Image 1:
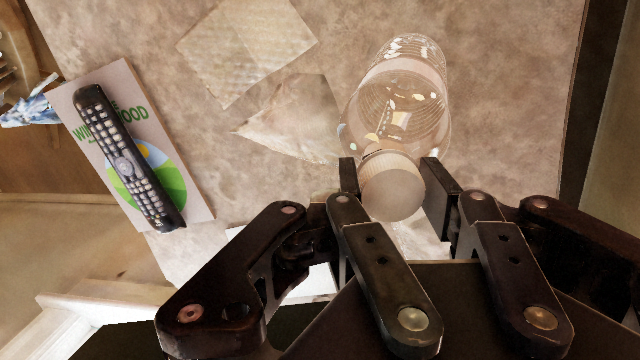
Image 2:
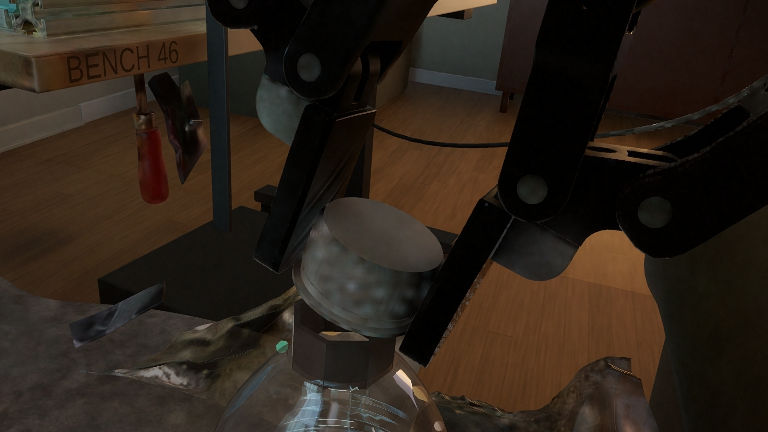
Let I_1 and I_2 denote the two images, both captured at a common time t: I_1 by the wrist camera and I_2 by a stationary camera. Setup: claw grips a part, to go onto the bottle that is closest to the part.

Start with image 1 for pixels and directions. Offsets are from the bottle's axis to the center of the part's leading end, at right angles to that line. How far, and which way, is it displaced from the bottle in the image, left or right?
2.6 mm right
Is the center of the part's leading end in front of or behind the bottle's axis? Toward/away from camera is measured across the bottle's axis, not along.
in front
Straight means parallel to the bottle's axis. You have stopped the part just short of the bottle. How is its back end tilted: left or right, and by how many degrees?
Right, 15.0°
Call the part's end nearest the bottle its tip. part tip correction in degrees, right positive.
15.0
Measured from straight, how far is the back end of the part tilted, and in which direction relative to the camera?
5.3°, toward the camera
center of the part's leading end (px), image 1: (386, 179)
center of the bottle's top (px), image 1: (382, 171)
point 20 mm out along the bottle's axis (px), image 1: (377, 194)
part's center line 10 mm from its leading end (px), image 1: (390, 190)
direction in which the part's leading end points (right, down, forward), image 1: [0.00, -0.48, 0.88]
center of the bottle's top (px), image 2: (345, 314)
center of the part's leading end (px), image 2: (358, 289)
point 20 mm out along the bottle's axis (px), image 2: (351, 234)
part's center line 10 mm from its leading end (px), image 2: (374, 253)
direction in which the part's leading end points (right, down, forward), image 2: [-0.36, 0.82, 0.44]
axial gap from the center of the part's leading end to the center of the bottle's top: 7.0 mm
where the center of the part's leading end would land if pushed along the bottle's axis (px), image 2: (356, 316)
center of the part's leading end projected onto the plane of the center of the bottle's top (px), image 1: (388, 171)
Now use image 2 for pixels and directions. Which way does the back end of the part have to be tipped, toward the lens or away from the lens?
Away from the lens
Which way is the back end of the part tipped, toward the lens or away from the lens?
Toward the lens
